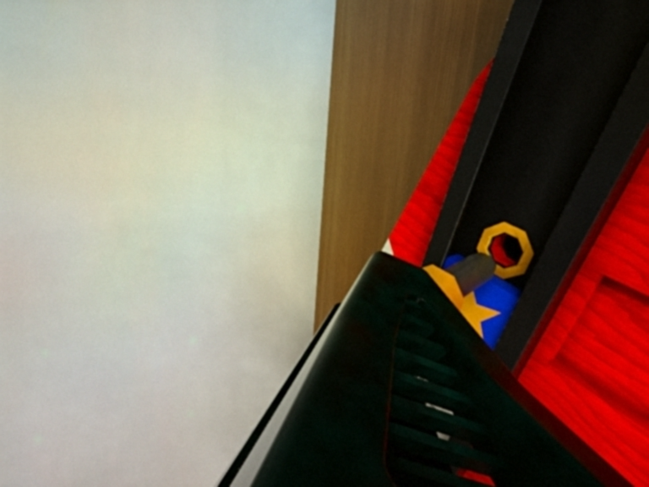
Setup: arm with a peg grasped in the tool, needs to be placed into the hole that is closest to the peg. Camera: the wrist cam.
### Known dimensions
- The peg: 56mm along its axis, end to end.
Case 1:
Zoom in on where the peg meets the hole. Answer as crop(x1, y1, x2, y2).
crop(400, 190, 560, 350)
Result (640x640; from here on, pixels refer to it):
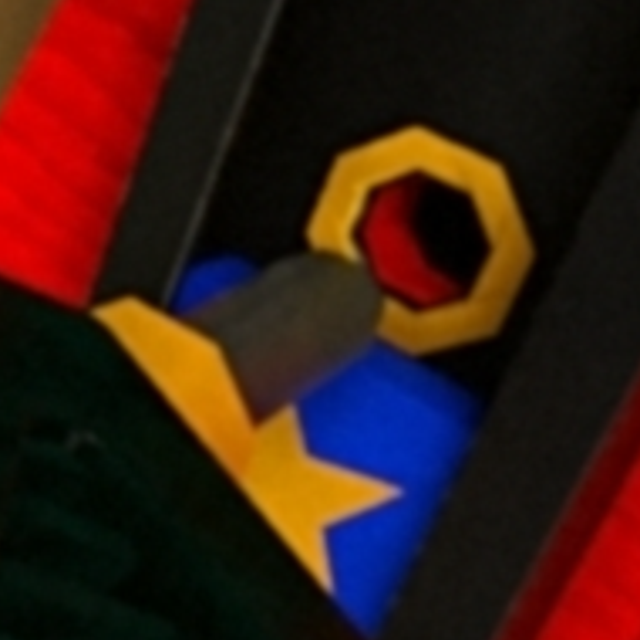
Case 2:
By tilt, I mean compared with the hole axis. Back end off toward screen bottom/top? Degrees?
Toward screen bottom, 8°
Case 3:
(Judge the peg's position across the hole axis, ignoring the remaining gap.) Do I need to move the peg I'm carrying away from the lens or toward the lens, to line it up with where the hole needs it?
I need to move it toward the lens.
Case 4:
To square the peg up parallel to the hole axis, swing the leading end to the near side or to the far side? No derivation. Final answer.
Near side
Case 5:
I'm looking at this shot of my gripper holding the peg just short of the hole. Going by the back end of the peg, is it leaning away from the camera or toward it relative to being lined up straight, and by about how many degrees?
Toward the camera, 2°
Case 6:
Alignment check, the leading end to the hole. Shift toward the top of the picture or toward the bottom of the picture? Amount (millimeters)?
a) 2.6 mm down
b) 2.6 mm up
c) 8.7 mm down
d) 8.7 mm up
b
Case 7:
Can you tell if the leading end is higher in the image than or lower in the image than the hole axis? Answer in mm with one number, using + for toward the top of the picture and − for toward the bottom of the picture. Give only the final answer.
-2.6
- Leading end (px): (340, 295)
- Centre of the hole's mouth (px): (414, 242)
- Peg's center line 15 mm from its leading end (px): (249, 351)
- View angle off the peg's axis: 31 degrees
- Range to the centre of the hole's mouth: 14.2 cm
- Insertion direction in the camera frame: [0.79, -0.12, 0.60]
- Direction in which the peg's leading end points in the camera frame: [0.73, -0.24, 0.64]
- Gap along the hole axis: 9.5 mm
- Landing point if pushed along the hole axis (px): (399, 278)
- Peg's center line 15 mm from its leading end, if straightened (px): (234, 327)
